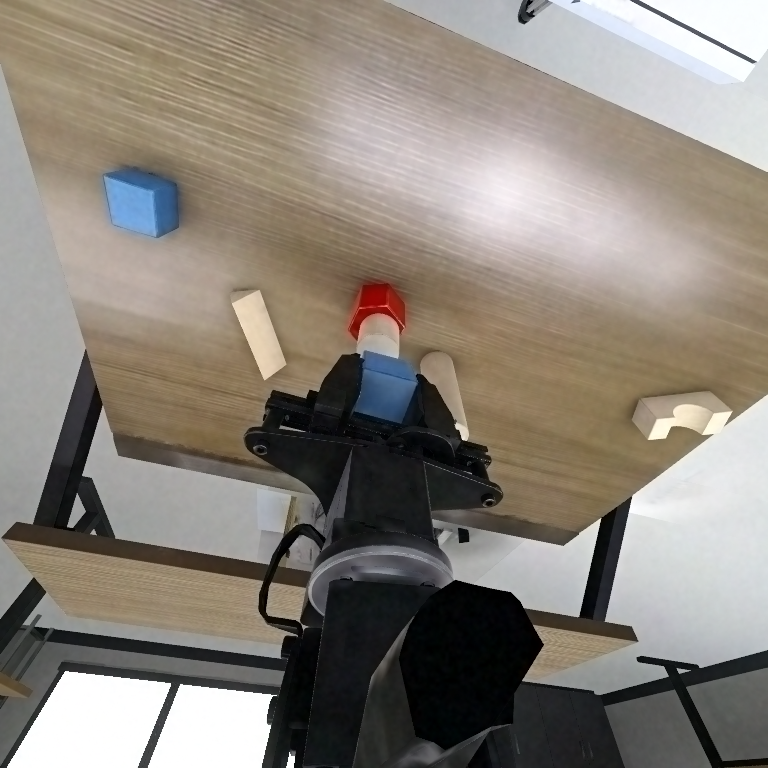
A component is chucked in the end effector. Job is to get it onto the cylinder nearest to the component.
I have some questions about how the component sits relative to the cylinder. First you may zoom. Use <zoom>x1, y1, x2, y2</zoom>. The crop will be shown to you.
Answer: <zoom>290, 310, 440, 460</zoom>
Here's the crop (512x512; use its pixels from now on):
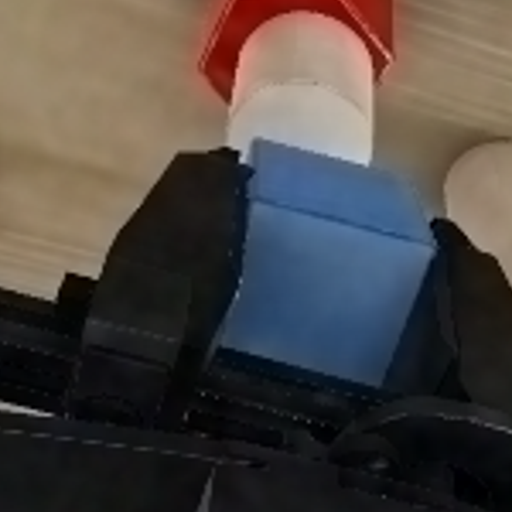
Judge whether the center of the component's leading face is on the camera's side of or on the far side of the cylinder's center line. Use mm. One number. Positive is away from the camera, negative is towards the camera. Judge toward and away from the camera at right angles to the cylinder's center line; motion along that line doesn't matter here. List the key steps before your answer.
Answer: Leading end at [310, 228], cylinder at [298, 145]
Gap along the axis ≈ 32.9 mm
Pushed straight on, it lands at [318, 125]
Its miss has a component of 22.0 px towards the camera
Scale that way ≈ 4.31 px/mm
Offset = 22.0 / 4.31 = 5.1 mm
Answer: -5.1
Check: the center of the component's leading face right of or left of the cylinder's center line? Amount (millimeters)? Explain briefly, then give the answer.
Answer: Leading end at [310, 228], cylinder at [298, 145]
Gap along the axis ≈ 32.9 mm
Pushed straight on, it lands at [318, 125]
Its miss has a component of 18.4 px right
Scale that way ≈ 5.11 px/mm
Offset = 18.4 / 5.11 = 3.6 mm
Answer: 3.6 mm right
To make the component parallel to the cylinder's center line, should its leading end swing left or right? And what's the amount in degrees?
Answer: 3° right
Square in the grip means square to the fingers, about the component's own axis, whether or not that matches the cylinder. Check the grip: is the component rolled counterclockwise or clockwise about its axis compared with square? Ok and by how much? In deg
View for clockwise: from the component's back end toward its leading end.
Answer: 1° counterclockwise
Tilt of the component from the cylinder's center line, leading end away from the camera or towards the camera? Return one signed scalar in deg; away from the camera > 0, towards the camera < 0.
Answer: 15
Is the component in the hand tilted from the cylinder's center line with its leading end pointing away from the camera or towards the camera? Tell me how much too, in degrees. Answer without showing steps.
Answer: 15° away
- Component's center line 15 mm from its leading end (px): [313, 264]
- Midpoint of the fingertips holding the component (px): [317, 244]
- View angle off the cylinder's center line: 33°
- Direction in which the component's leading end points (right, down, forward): [-0.04, -0.41, 0.91]
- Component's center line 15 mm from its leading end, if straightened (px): [306, 284]
